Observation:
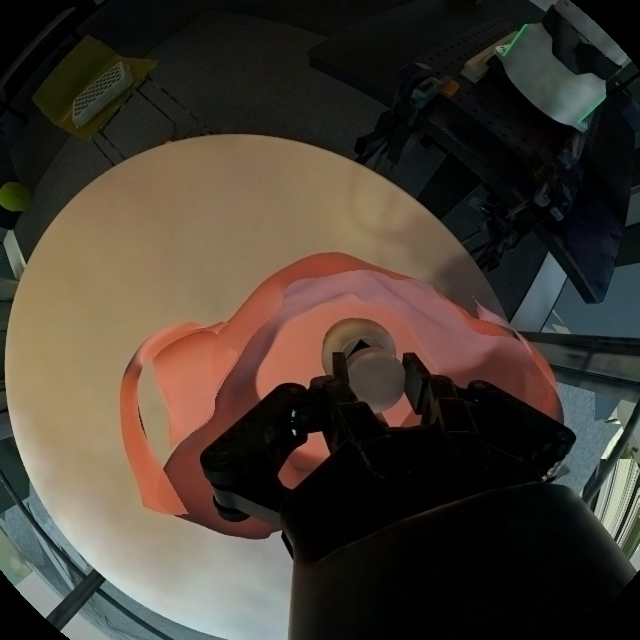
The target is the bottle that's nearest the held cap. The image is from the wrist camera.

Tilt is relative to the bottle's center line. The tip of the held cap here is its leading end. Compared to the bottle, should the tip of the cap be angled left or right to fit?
Right.
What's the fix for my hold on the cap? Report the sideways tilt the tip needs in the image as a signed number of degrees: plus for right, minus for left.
4.8°
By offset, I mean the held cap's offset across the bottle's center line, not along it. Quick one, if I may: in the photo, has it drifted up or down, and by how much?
Down, 9 mm
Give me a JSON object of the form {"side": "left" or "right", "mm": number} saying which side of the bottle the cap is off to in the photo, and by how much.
{"side": "right", "mm": 4}
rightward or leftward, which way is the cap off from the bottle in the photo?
rightward
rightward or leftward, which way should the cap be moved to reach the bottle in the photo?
leftward
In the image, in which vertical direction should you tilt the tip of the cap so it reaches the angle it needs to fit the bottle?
Down
